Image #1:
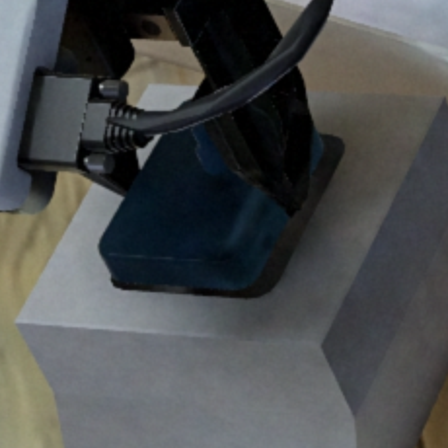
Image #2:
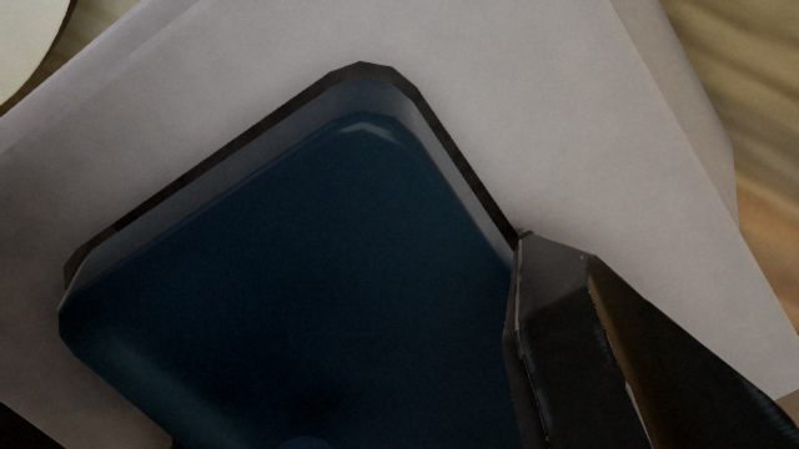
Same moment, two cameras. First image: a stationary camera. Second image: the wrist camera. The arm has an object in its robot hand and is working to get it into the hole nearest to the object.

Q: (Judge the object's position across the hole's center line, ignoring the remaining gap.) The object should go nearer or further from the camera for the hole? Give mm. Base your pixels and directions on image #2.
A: Further, 2.4 mm.
